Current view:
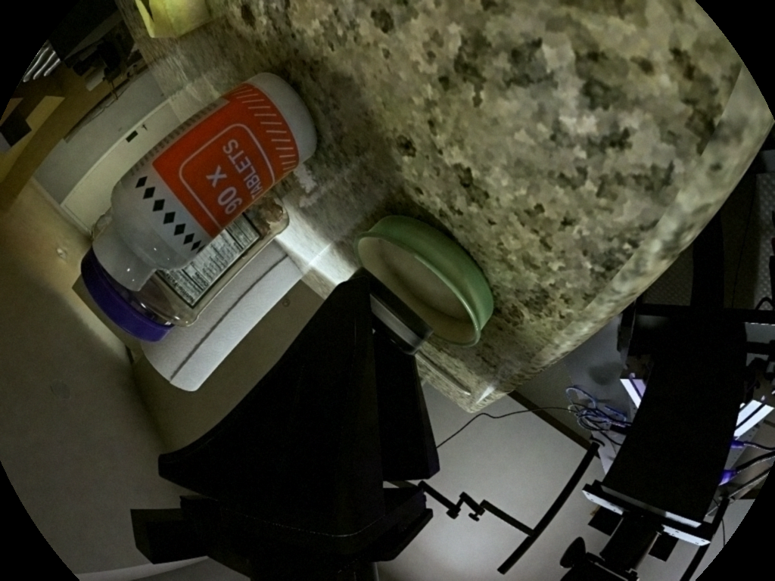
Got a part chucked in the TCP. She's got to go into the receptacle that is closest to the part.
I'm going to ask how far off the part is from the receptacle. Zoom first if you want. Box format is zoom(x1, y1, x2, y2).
zoom(300, 120, 580, 400)
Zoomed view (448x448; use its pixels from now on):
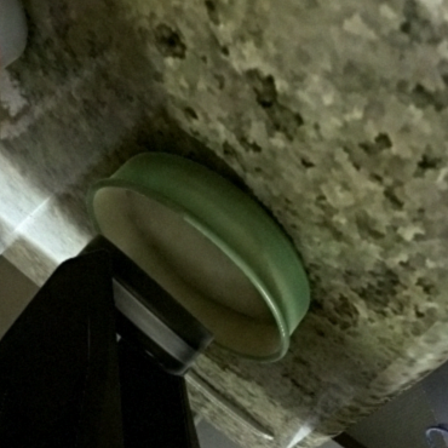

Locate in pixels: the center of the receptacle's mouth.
[178, 280]

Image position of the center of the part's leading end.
[157, 284]

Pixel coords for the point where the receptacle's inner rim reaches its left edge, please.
[90, 202]

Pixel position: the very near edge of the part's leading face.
[157, 281]

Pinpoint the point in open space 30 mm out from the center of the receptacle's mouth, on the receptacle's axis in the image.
[109, 358]

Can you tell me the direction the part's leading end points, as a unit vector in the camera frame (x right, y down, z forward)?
[0.67, -0.74, 0.01]

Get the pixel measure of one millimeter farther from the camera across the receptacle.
1.1

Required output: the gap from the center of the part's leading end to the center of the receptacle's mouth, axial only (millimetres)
8.9

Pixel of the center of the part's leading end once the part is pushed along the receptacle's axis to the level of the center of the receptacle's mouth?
[178, 260]

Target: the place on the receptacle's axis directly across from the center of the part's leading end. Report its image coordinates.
[159, 303]

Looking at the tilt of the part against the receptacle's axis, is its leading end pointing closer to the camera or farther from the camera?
closer

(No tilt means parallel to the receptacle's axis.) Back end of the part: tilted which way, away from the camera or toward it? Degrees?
Away from the camera, 16°

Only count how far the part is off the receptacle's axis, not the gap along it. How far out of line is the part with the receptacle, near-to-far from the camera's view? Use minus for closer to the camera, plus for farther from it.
-12.8 mm

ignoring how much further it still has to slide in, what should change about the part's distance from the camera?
make it farther
